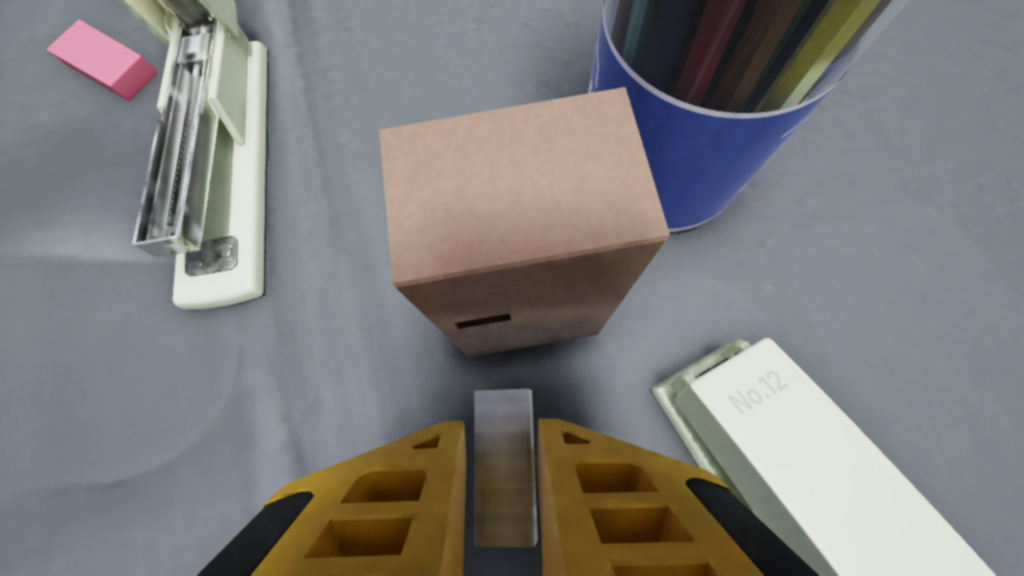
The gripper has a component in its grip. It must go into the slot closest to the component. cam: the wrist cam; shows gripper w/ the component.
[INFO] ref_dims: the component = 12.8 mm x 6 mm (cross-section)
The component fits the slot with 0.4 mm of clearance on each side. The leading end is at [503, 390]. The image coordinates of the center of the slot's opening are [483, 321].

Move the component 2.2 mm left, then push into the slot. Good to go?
Not yet. Tilt the component's rear end 8 deg right, pivoting on its leading end. Roll it 6 deg clockwise, as seen from its rear end. Then make that move, and slide it straight in.

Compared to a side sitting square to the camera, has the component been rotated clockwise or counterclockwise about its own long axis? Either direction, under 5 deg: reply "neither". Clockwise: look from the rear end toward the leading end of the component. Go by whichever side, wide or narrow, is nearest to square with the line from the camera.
counterclockwise

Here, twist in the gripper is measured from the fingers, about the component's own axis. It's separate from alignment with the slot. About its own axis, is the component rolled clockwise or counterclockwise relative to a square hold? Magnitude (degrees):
counterclockwise, 11 deg
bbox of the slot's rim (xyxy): [453, 313, 511, 329]
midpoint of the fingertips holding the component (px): [501, 434]
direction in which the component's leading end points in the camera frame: [-0.03, -0.95, 0.30]
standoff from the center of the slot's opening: 17.1 mm
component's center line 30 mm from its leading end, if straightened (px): [525, 532]
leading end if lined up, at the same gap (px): [493, 392]
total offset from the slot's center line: 2.3 mm
